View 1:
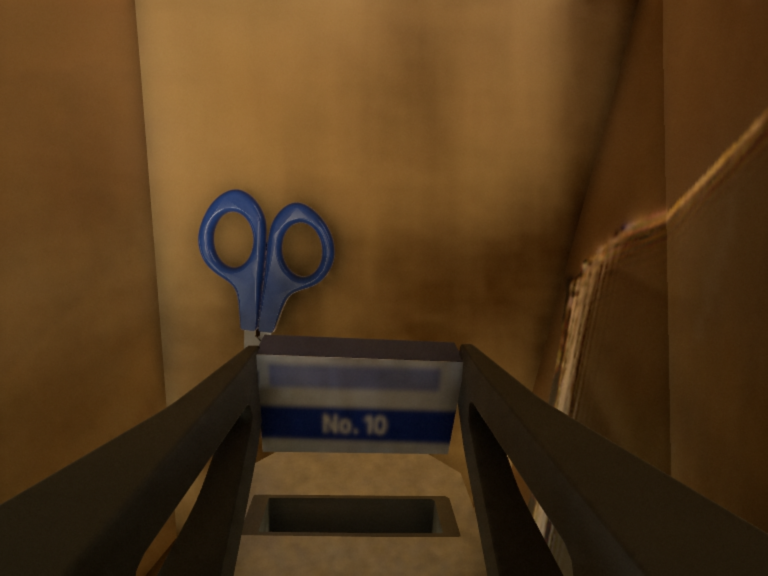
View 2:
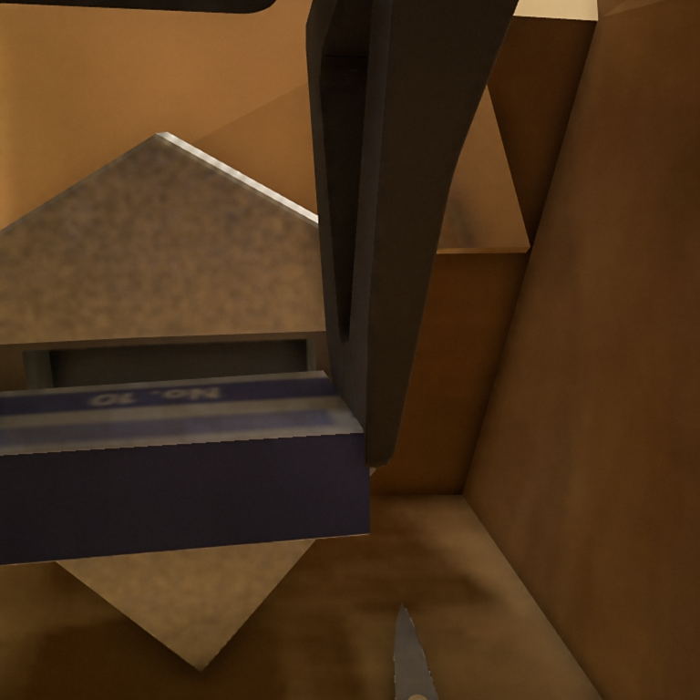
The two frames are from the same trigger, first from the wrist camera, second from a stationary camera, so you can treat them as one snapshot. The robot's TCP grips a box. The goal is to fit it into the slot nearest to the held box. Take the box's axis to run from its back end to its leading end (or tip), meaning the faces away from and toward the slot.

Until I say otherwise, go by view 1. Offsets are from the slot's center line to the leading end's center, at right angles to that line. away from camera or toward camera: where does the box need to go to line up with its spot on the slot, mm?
away from camera, 3.2 mm
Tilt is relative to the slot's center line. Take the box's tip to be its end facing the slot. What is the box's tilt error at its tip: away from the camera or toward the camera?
The tip is off by 4° away from the camera.
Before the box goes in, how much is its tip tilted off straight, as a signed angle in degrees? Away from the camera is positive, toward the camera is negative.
+4°
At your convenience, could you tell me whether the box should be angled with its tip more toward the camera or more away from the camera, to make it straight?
Toward
